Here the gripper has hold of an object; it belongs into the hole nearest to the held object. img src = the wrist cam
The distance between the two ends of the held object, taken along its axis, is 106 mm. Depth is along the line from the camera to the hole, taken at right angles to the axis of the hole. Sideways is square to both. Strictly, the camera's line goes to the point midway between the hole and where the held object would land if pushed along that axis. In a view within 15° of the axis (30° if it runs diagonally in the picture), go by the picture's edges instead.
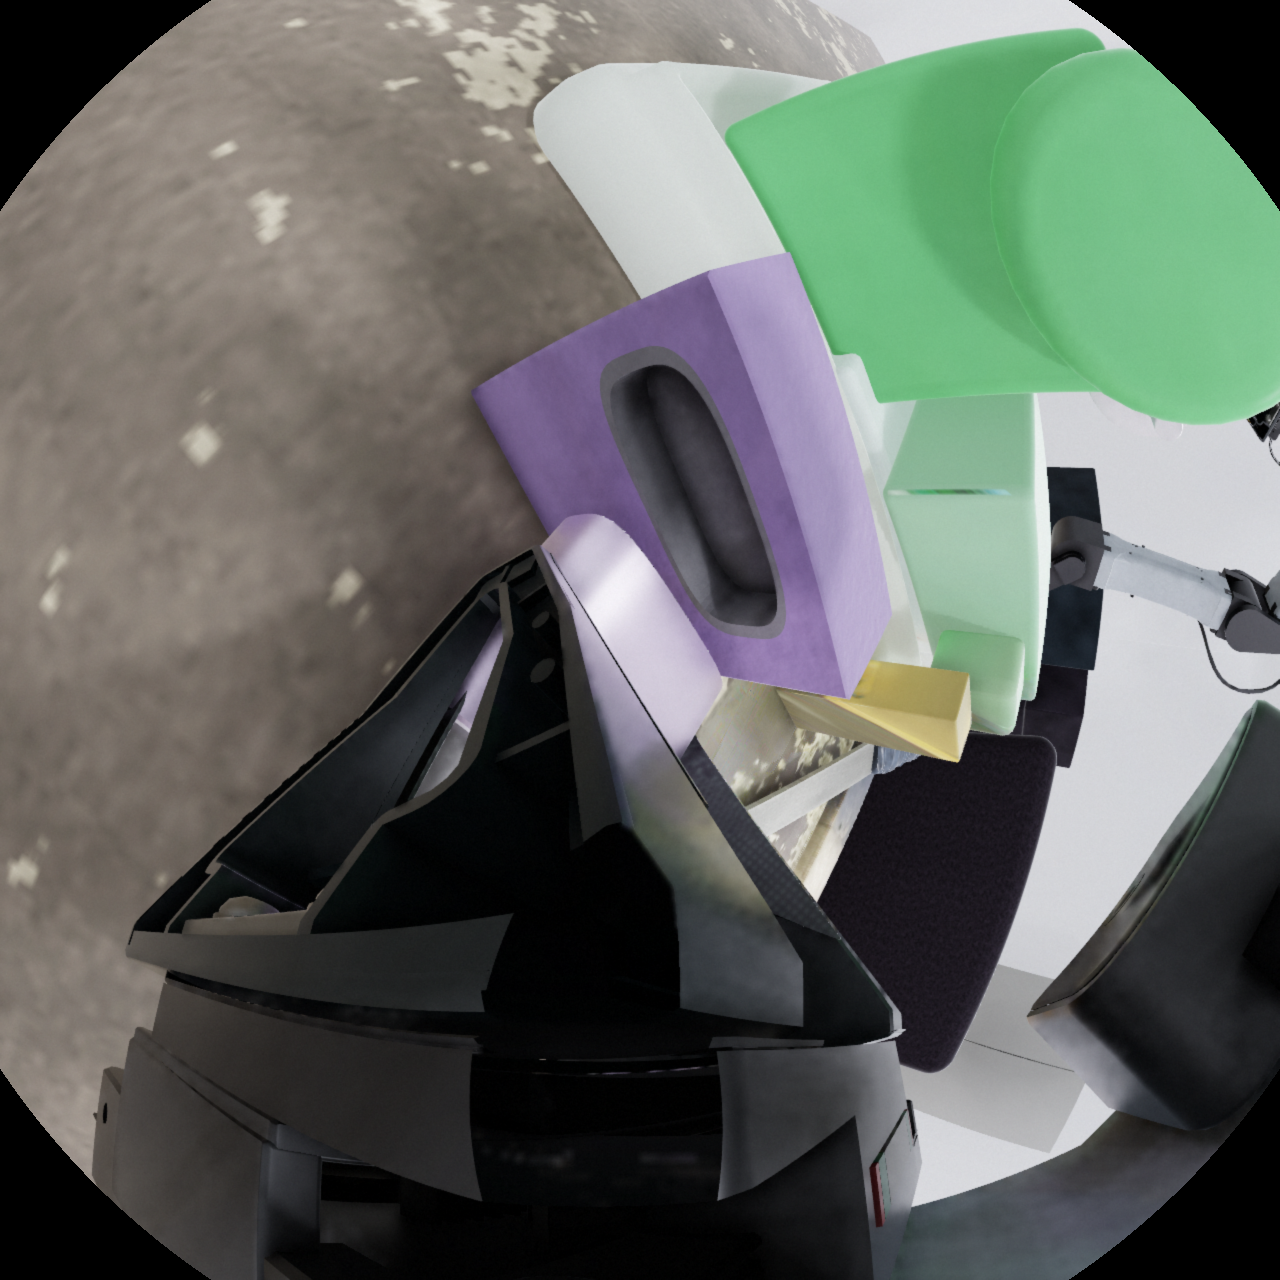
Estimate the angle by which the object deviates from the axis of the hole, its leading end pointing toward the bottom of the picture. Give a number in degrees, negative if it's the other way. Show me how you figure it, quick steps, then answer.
Leading end at (652, 607)
10 mm back along its center line: (627, 642)
If it were straight, that would be at (623, 637)
The difference has a component of 6.8 px toward the bottom of the picture
At about 4.91 px/mm, that's 6.8 / 4.91 = 1.4 mm
Its back end leans asin(1.4 / 10) = 8° that way, so its leading end points toward the top of the picture
Final answer: -8
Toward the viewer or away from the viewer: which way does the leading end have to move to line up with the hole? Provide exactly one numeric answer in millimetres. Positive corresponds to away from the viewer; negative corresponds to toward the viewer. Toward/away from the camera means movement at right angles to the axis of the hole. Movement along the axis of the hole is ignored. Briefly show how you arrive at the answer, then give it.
Leading end at (652, 607), hole at (697, 508)
Gap along the axis ≈ 8.9 mm
Pushed straight in, it lands at (676, 582)
Its miss has a component of 67.1 px away from the viewer
Scale that way ≈ 3.11 px/mm
Offset = 67.1 / 3.11 = 21.6 mm
Final answer: -21.6
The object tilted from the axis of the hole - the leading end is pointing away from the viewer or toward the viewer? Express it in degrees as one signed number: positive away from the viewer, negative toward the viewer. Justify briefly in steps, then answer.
Leading end at (652, 607)
10 mm back along its center line: (627, 642)
If it were straight, that would be at (623, 637)
The difference has a component of 1.6 px away from the viewer
At about 2.34 px/mm, that's 1.6 / 2.34 = 0.7 mm
Its back end leans asin(0.7 / 10) = 4° that way, so its leading end points toward the viewer
Final answer: -4
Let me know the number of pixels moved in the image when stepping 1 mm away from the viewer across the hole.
3.6
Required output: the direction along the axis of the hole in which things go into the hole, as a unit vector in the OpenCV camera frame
[0.60, -0.64, 0.49]
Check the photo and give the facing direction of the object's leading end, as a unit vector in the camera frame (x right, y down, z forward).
[0.52, -0.75, 0.42]
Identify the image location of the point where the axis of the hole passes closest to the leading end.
(670, 532)
